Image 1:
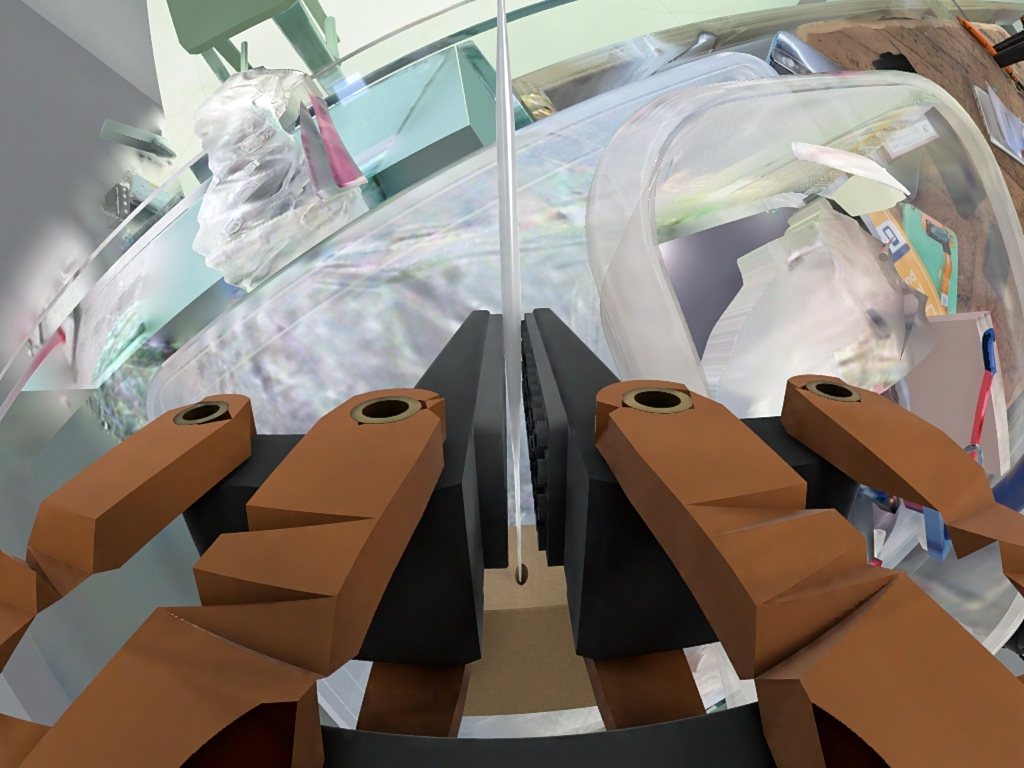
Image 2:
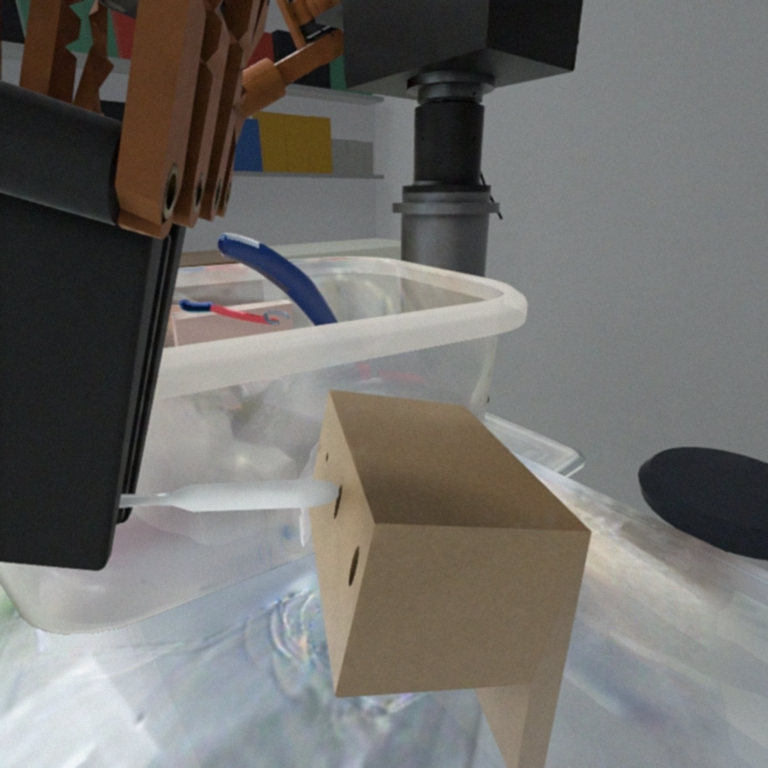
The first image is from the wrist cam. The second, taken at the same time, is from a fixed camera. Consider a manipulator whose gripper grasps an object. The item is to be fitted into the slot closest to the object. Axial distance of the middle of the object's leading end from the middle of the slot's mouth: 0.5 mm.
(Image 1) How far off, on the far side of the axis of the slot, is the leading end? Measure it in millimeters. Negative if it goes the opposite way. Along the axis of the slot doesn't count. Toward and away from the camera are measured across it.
-2.9
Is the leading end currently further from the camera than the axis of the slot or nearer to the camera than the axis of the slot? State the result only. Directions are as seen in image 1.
nearer
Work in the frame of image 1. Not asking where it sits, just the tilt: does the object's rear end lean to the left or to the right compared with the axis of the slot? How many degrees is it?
right, 1 degree
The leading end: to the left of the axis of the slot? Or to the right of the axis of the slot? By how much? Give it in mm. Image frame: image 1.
left, 0.4 mm
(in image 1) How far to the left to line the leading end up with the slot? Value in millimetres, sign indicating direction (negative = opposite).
-0.4
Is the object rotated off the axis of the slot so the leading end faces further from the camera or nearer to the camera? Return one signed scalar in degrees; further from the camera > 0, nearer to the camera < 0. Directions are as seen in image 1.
-7
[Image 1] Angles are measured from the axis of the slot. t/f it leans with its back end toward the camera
false
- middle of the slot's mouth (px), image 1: (521, 574)
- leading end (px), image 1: (520, 579)
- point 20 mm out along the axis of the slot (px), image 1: (517, 508)
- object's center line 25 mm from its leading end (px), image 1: (517, 488)
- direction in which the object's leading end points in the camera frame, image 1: [0.03, 0.99, 0.11]
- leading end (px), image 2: (338, 492)
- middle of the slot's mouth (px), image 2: (338, 501)
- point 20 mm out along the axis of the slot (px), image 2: (247, 497)
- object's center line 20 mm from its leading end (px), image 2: (246, 496)
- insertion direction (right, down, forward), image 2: [0.95, 0.12, 0.28]
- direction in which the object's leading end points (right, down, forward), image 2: [0.98, 0.01, 0.22]
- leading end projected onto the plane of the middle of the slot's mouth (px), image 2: (340, 492)
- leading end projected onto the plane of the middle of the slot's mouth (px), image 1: (520, 580)
